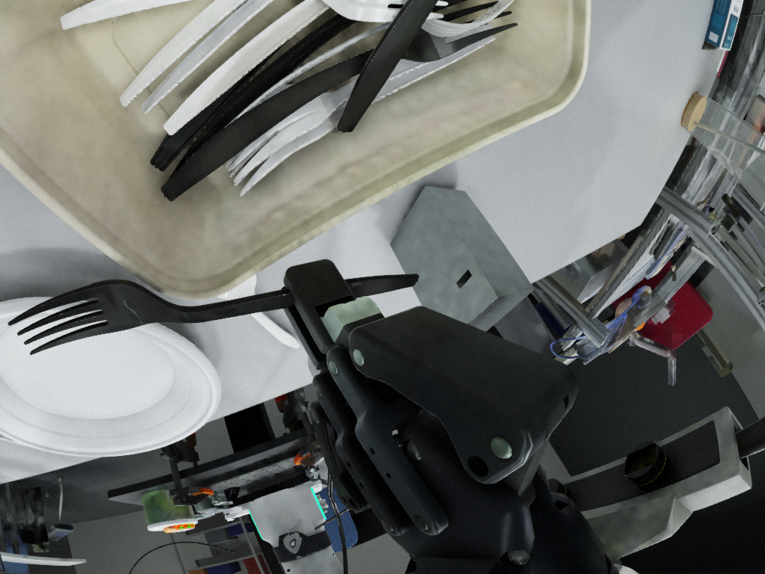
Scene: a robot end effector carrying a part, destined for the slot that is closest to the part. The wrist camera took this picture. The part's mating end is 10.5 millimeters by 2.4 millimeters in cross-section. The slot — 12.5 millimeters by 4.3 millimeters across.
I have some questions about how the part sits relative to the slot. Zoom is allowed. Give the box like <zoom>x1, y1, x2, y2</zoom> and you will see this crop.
<zoom>360, 180, 540, 360</zoom>
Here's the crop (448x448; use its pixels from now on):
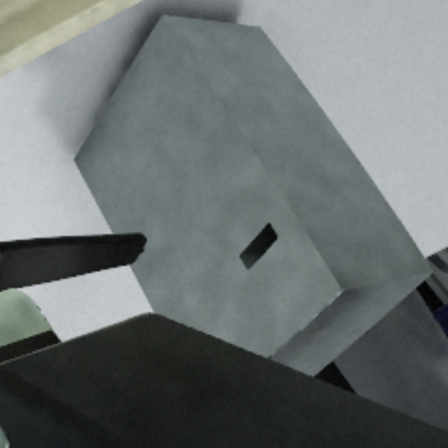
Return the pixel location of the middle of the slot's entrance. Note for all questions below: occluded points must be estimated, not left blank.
(258, 247)
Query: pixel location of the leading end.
(141, 247)
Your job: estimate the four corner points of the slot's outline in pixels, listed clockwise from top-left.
(269, 221), (279, 237), (248, 271), (238, 255)
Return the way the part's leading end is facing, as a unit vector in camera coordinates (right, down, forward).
[0.83, -0.14, 0.54]
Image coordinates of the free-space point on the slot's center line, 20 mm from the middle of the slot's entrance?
(192, 255)
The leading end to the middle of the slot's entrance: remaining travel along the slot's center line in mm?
30.3 mm
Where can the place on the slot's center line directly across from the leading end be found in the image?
(153, 260)
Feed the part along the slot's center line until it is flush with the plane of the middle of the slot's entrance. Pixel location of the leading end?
(246, 236)
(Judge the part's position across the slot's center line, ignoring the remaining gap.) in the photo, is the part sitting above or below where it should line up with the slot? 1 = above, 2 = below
1
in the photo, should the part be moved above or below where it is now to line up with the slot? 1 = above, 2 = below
2
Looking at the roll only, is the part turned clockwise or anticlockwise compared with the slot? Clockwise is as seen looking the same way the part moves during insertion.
anticlockwise
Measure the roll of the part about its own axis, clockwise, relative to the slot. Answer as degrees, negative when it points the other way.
-6
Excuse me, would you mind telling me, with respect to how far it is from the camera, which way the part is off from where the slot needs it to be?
Too far from the camera
